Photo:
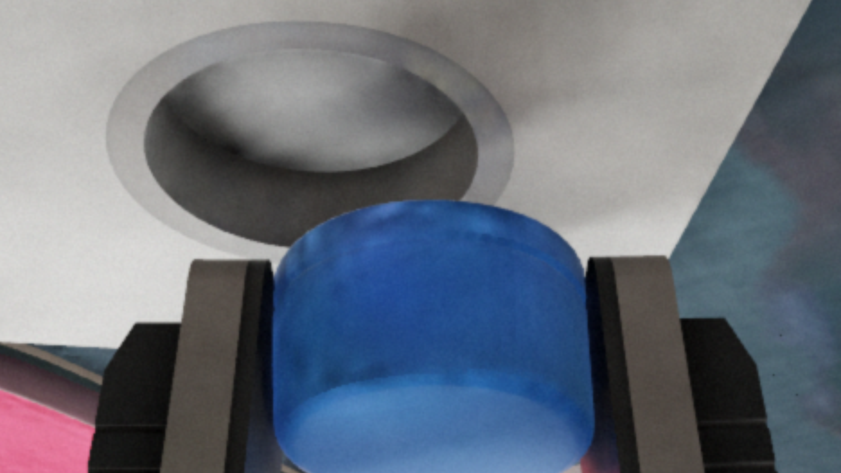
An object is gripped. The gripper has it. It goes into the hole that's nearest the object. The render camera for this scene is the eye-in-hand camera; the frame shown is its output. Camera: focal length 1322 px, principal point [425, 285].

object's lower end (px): [429, 282]
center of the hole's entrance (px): [313, 159]
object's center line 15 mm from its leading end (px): [431, 425]
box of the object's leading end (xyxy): [274, 194, 584, 354]
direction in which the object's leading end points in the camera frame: [-0.01, -0.86, 0.51]
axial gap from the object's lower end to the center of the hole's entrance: 12.4 mm
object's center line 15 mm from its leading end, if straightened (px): [431, 425]
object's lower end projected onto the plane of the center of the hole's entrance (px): [428, 178]
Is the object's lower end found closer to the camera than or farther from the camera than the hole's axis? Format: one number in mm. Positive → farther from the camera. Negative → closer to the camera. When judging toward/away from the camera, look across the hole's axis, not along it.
2.7
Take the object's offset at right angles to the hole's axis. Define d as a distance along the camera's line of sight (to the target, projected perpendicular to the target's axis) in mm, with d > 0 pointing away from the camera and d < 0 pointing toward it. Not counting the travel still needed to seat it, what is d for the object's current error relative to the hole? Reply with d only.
2.7
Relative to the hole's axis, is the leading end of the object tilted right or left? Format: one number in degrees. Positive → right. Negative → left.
0
